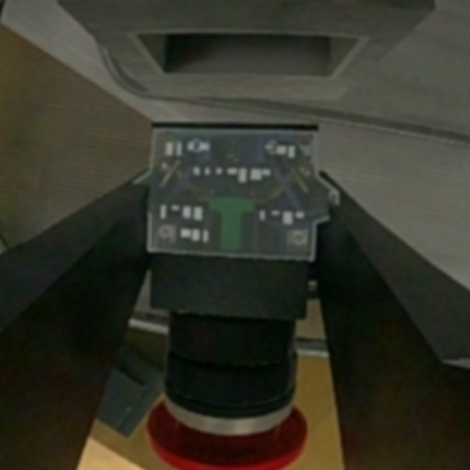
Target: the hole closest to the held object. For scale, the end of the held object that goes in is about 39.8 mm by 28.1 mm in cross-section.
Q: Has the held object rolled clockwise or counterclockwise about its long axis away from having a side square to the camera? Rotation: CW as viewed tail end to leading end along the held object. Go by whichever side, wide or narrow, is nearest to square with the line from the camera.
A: counterclockwise
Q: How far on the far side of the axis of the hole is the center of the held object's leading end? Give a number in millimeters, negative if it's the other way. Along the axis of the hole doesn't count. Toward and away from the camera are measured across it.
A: -1
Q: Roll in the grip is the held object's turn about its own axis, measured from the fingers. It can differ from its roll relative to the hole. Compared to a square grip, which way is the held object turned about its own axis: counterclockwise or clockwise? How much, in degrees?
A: 6 degrees counterclockwise
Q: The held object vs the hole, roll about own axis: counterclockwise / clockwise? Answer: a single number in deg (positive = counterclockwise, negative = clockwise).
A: 5
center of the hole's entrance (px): (247, 56)
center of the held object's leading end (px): (240, 132)
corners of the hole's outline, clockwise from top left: (135, 33), (360, 38), (329, 77), (164, 73)
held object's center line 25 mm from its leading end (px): (236, 247)
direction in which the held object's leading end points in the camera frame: [0.04, -1.00, 0.03]
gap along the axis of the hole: 17 mm
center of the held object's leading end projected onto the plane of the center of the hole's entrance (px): (242, 55)
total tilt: 0 degrees
